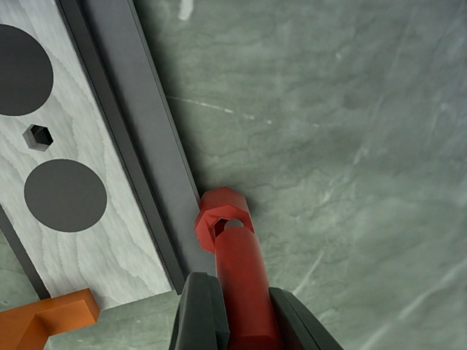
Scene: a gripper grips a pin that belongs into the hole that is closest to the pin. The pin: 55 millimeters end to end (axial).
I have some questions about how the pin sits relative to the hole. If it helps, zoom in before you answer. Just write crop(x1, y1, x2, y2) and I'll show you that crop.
crop(170, 170, 300, 300)
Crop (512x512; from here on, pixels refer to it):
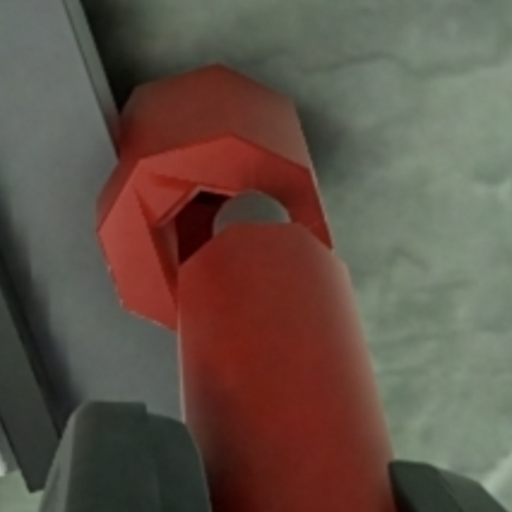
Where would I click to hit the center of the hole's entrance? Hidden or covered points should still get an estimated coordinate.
(216, 241)
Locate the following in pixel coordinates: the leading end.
(249, 210)
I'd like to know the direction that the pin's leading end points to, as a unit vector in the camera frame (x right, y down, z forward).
[-0.07, -0.36, 0.93]
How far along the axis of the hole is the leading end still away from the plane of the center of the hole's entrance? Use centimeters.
0.20 cm
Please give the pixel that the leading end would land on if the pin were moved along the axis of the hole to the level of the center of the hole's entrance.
(247, 198)
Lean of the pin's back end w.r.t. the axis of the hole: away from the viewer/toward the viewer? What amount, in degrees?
0°
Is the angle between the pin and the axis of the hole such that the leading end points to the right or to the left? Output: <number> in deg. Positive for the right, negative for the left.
1
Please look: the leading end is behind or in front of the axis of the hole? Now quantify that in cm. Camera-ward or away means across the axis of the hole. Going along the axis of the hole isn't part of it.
0.34 cm in front
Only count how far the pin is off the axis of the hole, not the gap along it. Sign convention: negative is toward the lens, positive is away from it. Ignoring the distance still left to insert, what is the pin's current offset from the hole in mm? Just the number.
-3.4
